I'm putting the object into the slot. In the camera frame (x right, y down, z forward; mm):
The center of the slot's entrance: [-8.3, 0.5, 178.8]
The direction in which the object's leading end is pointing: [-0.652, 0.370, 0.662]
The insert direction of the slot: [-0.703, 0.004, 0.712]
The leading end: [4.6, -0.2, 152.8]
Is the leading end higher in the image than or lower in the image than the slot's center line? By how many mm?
0.6 mm higher

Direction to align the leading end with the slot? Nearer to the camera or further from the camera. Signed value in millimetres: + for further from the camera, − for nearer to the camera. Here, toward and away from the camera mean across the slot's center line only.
9.1

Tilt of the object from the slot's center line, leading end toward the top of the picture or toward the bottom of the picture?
down
